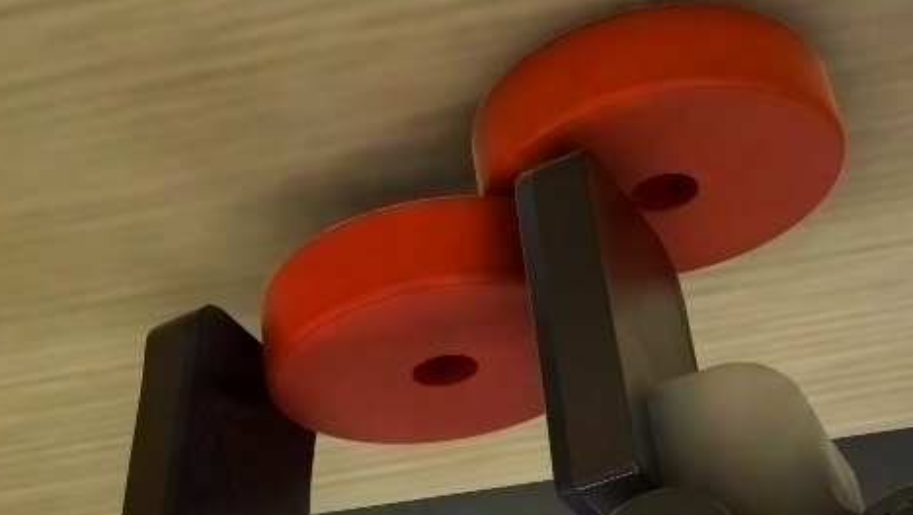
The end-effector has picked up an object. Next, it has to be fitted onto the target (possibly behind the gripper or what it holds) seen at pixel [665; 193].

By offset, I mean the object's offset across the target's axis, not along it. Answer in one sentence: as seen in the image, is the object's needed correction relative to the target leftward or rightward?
Its needed correction is rightward.

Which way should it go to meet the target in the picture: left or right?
Right

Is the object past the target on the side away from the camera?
Yes

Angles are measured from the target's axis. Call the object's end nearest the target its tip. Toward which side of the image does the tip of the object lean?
Left

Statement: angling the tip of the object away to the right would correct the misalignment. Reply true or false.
true

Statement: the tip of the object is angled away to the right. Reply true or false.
false
